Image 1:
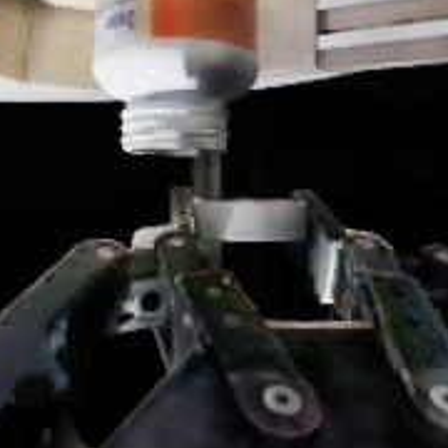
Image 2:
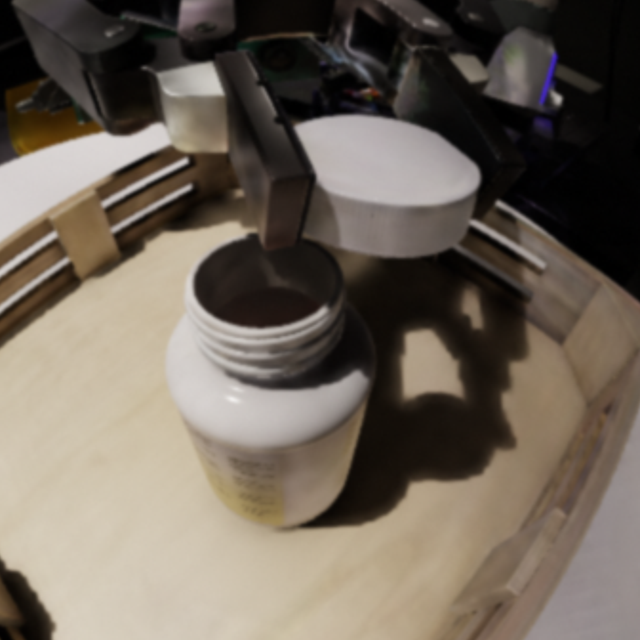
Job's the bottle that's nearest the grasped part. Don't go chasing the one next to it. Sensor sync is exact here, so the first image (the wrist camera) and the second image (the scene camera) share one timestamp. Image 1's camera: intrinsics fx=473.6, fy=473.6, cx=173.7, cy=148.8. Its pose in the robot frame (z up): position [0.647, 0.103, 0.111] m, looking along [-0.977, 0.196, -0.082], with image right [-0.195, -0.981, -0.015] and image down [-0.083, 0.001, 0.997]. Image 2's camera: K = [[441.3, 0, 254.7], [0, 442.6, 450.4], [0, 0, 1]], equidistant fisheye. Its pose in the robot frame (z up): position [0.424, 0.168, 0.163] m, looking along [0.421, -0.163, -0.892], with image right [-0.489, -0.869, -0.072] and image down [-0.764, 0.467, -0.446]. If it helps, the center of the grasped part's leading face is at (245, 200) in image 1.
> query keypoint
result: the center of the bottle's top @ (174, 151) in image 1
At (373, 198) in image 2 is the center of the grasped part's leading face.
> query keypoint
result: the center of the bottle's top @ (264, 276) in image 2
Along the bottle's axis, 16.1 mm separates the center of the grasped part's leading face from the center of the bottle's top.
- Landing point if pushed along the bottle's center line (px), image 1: (245, 152)
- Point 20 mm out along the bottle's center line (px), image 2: (258, 198)
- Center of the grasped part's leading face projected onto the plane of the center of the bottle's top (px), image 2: (366, 257)

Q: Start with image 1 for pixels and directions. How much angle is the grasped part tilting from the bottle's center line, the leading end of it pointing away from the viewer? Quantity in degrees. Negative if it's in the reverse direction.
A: -1

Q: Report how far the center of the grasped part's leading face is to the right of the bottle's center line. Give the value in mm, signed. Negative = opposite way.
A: 23.8

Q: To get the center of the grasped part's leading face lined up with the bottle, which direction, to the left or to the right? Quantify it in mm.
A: Left, 23.8 mm
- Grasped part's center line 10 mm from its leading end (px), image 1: (244, 230)
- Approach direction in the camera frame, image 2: [0.07, 0.45, 0.89]
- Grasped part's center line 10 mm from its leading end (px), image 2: (378, 156)

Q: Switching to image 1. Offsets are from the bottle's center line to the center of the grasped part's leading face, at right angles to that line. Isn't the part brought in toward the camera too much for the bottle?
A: No

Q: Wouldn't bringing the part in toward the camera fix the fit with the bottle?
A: Yes

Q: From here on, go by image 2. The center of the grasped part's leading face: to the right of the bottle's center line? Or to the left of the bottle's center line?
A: Right

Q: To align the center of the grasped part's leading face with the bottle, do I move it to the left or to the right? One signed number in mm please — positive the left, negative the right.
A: 22.5
